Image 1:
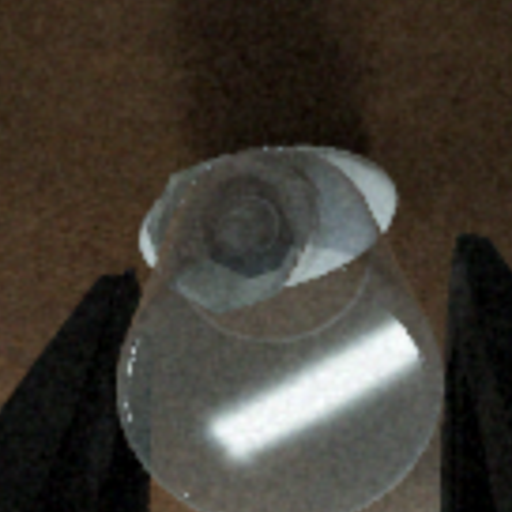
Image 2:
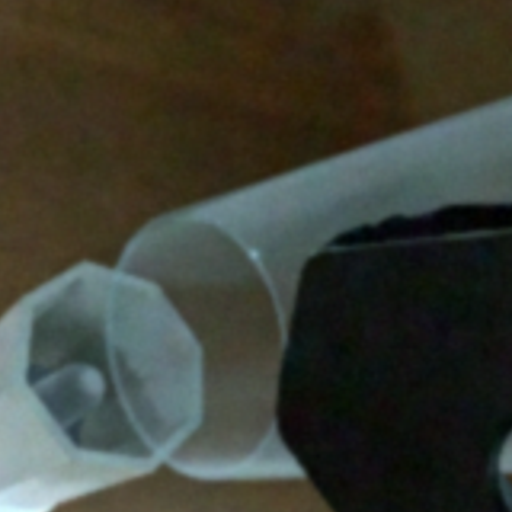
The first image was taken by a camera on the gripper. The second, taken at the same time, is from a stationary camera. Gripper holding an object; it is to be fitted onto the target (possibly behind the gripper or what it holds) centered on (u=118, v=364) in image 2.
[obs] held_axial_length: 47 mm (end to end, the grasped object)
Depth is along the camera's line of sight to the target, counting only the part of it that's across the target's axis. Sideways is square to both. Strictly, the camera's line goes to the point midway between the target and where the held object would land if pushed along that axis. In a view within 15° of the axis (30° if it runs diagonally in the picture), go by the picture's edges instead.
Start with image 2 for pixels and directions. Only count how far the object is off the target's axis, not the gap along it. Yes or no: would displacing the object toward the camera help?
Yes
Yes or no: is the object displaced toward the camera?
No
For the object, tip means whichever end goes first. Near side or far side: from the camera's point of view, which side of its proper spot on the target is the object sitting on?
Far side
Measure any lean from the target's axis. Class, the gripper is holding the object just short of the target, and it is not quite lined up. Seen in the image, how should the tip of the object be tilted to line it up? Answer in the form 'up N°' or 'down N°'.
down 14°
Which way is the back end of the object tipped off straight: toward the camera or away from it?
The back end is tipped away from the camera.
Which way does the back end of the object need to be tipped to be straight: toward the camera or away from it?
The back end needs to be tipped toward the camera.
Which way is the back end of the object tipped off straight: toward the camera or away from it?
The back end is tipped away from the camera.
